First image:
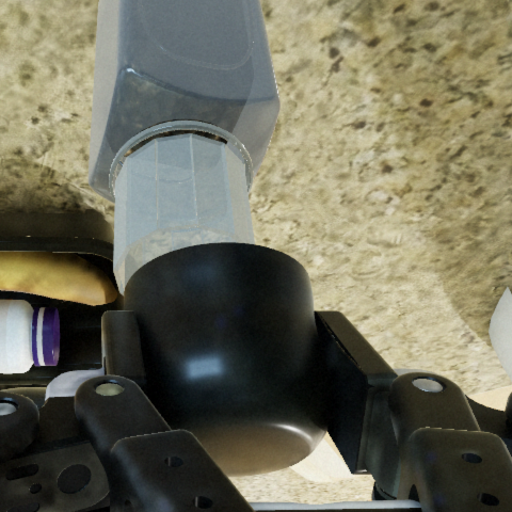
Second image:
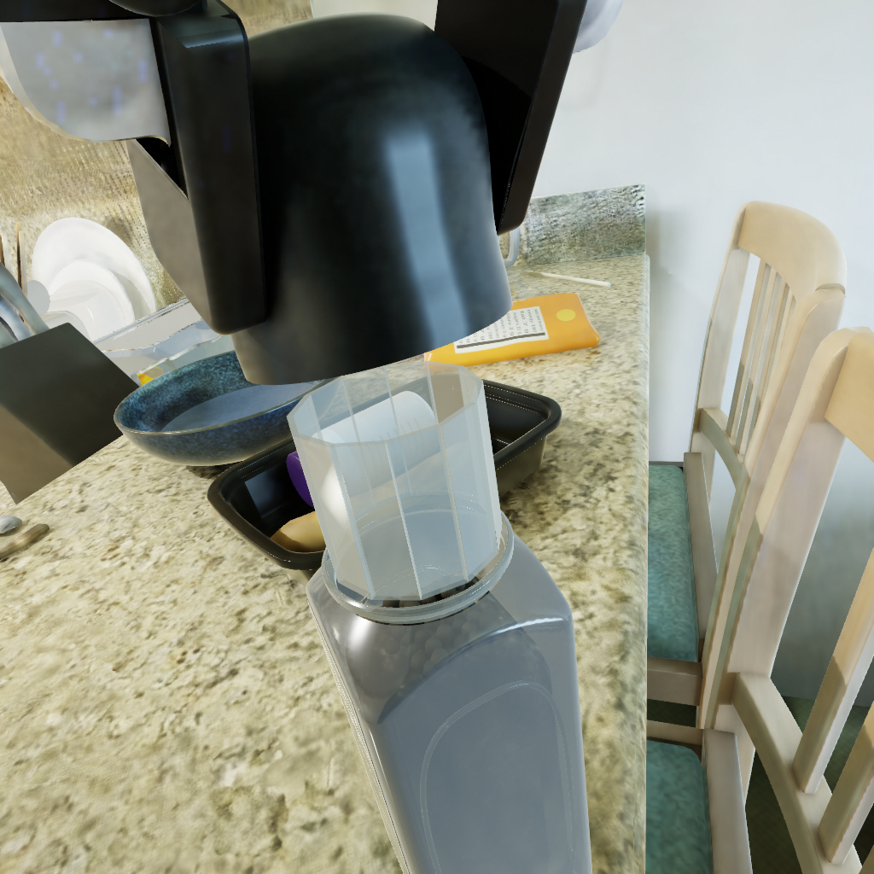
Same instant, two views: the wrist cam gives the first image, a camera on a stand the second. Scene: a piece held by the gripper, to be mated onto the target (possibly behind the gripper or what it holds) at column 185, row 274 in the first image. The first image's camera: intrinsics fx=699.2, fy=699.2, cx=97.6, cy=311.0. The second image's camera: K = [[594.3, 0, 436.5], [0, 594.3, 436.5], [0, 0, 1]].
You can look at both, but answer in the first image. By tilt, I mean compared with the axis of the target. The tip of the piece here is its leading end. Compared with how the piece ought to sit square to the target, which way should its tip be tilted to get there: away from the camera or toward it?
Away from the camera
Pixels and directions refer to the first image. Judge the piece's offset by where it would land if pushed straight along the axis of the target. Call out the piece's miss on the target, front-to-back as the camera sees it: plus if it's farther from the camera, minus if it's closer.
-12 mm
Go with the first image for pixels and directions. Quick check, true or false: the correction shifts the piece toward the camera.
False
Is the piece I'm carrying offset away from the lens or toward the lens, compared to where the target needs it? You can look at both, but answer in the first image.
It's offset toward the lens.
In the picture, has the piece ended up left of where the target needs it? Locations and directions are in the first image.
No
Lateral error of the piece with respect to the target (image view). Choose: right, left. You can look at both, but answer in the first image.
Right
